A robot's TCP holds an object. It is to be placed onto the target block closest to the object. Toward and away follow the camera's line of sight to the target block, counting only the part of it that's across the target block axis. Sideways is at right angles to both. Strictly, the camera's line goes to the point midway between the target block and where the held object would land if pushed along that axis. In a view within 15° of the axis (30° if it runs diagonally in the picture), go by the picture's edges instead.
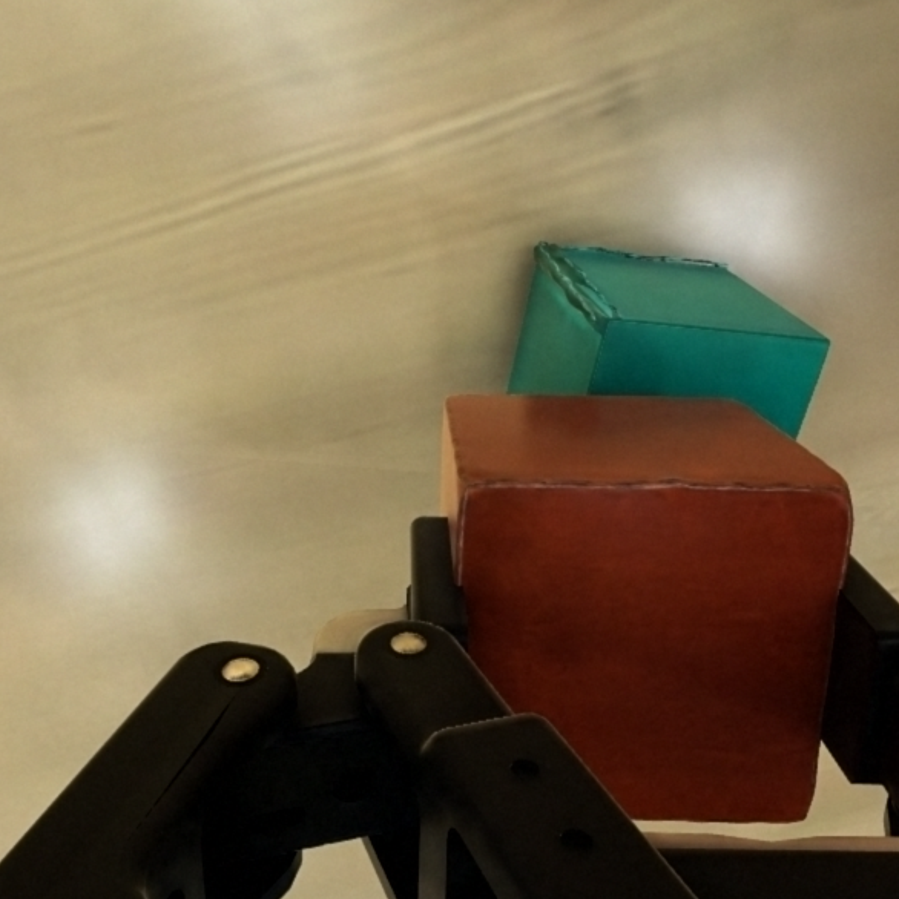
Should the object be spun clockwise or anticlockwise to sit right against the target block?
clockwise
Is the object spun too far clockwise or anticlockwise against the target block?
anticlockwise
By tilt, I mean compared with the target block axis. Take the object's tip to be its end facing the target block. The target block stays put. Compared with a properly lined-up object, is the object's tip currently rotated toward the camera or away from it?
The tip is rotated 14° away from the camera.
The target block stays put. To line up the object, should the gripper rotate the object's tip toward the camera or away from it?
Rotate the tip 14° toward the camera.
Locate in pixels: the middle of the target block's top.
x=685, y=438
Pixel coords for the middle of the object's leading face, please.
x=579, y=529
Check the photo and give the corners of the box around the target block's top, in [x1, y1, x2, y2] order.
[544, 315, 835, 546]
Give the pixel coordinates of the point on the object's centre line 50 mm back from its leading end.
x=645, y=662
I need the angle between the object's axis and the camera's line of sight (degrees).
23 degrees
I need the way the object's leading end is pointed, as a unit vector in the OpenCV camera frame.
[0.04, -0.26, 0.96]
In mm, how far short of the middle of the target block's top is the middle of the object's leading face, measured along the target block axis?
12.8 mm
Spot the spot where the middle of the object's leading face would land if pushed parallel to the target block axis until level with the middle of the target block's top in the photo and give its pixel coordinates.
x=558, y=494
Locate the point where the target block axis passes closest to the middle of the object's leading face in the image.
x=715, y=469
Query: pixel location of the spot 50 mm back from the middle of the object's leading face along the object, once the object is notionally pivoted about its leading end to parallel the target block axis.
x=695, y=718
